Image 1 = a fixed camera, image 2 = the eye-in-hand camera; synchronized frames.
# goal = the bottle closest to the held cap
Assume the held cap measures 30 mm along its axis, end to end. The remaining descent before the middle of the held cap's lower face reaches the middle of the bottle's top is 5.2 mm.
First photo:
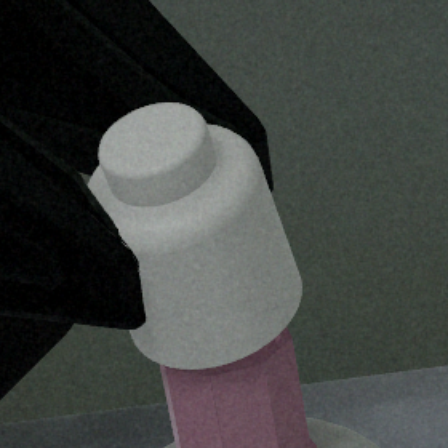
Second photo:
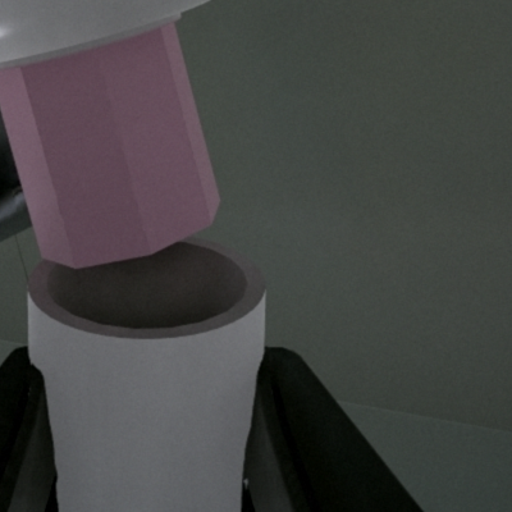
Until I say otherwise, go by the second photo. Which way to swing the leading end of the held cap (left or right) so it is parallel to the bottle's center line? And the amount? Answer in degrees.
Left, 15°
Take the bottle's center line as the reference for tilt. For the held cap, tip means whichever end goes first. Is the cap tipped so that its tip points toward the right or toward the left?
Its tip points toward the right.
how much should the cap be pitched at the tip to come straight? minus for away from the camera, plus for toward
-7°
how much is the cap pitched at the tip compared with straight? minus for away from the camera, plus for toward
+7°
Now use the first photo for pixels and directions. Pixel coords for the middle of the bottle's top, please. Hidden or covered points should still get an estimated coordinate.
(223, 340)
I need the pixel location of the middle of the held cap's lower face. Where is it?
(215, 305)
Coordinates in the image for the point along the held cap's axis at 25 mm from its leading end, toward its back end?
(160, 163)
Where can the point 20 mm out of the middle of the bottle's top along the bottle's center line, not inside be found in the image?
(198, 205)
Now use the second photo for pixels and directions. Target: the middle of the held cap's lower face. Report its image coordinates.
(146, 279)
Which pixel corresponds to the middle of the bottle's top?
(133, 228)
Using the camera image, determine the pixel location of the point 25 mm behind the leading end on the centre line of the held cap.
(145, 504)
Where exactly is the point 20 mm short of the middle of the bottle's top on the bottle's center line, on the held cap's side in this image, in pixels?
(184, 415)
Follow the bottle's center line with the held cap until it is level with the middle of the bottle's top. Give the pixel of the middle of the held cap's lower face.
(133, 229)
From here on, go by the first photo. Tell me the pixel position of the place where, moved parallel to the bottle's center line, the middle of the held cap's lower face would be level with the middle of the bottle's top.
(222, 340)
